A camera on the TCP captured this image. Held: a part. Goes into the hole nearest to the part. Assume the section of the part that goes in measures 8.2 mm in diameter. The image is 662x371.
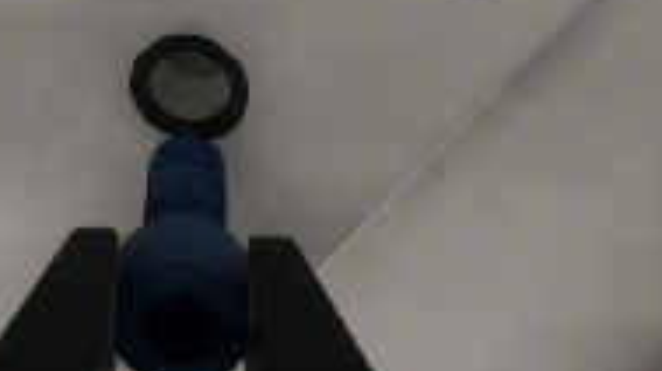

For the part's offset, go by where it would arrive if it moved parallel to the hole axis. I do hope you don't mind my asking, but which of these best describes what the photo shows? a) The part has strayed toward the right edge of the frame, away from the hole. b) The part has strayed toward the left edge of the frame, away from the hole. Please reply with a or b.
a
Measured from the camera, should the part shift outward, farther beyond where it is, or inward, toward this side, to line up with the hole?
Inward
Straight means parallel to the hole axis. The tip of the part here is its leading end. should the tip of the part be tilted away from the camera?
no
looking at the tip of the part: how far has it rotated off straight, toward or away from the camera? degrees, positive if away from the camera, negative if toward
+6°
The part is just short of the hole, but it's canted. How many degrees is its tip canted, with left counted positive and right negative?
+4°
